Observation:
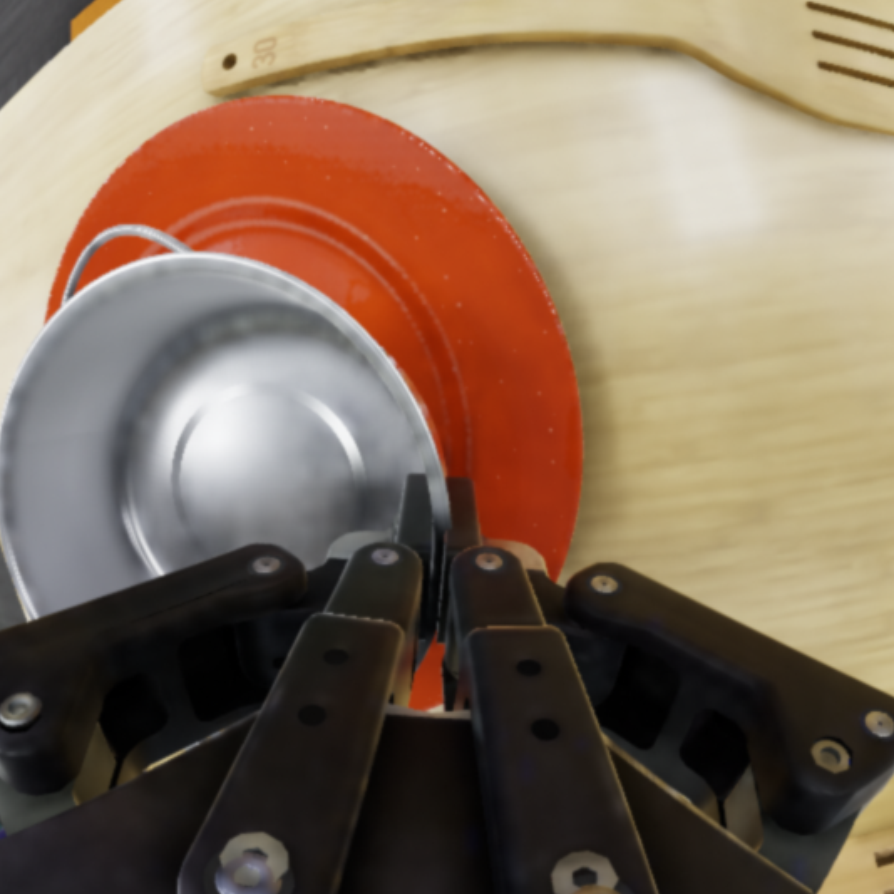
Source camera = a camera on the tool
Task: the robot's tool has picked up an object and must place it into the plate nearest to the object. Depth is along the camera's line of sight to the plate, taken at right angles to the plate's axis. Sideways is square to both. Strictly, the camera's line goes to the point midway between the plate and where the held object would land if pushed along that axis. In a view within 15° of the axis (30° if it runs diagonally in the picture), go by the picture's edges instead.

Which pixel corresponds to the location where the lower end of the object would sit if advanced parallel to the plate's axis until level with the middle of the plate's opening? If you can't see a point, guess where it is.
(301, 468)

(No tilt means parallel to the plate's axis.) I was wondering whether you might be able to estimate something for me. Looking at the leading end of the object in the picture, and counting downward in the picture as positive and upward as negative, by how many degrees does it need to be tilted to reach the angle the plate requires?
-3°

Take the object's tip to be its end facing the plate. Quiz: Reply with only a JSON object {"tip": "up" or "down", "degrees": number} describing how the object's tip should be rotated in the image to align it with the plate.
{"tip": "up", "degrees": 3}

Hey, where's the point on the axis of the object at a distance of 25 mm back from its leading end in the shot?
(228, 503)

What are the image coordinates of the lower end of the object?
(263, 488)

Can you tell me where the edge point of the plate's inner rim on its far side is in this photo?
(70, 514)

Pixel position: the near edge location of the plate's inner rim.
(537, 299)

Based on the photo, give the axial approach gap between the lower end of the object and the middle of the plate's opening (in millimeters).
22.7 mm

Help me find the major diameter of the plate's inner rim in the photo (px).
624 px

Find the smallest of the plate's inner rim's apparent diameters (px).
508 px

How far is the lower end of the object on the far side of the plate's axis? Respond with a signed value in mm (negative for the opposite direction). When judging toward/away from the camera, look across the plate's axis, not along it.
-30.5

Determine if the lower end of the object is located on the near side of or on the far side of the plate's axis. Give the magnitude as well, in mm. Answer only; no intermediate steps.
near side, 30.5 mm

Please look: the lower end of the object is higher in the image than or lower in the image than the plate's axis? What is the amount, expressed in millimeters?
lower, 20.1 mm

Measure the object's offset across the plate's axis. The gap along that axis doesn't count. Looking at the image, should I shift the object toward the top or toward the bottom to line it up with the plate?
Shift it toward the top of the image.

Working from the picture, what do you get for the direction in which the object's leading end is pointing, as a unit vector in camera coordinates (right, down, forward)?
[0.15, -0.03, 0.99]

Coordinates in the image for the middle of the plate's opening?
(219, 442)

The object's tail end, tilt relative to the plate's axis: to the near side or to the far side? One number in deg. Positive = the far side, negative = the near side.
-16

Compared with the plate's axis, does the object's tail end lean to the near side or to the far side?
near side

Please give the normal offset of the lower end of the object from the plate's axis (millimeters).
36.5 mm
